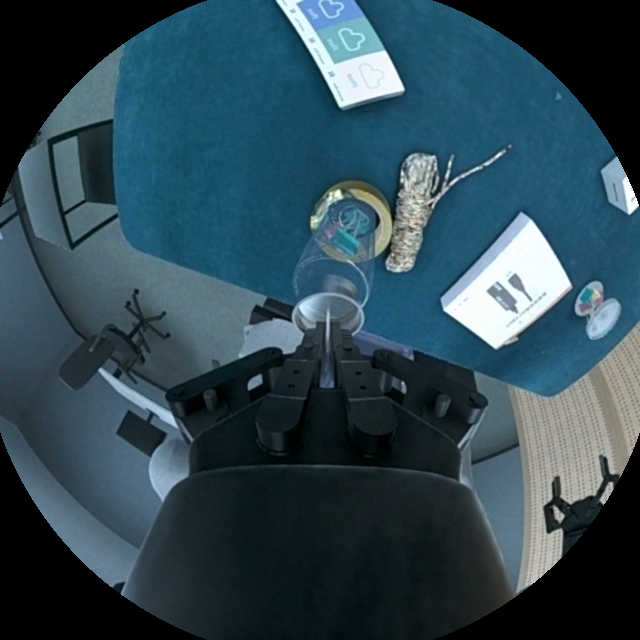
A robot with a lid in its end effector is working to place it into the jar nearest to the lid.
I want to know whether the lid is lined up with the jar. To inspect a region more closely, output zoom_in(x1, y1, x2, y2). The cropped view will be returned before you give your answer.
zoom_in(260, 220, 410, 370)
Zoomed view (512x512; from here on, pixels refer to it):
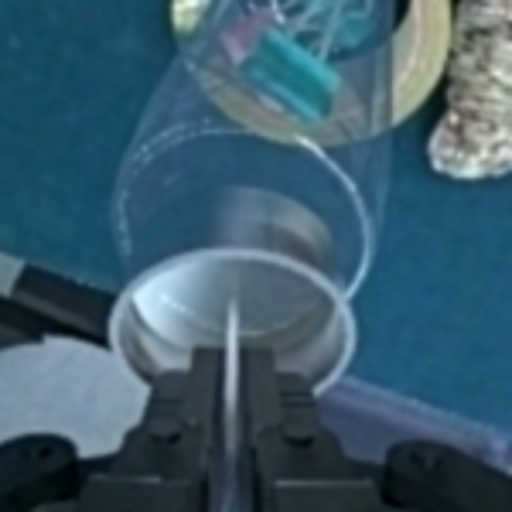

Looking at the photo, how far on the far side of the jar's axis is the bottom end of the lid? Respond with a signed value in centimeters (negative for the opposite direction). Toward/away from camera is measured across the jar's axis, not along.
0.4

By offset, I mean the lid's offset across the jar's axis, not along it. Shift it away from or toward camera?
Toward

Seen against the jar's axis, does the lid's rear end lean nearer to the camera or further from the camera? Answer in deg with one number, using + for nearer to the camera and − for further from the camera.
-1.8

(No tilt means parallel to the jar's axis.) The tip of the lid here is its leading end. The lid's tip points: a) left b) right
a

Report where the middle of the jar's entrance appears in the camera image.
(239, 238)

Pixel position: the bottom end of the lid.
(233, 270)

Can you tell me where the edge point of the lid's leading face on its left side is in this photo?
(128, 253)

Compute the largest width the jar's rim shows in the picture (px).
238 px

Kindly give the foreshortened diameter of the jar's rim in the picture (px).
190 px

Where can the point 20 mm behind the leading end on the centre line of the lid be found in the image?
(232, 336)

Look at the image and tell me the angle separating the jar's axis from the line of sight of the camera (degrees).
37.8 degrees

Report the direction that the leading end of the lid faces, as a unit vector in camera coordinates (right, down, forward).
[0.04, -0.74, 0.67]

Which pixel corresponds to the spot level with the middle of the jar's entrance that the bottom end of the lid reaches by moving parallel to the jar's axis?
(238, 253)

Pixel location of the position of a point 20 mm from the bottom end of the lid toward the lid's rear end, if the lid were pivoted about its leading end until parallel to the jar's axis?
(215, 331)
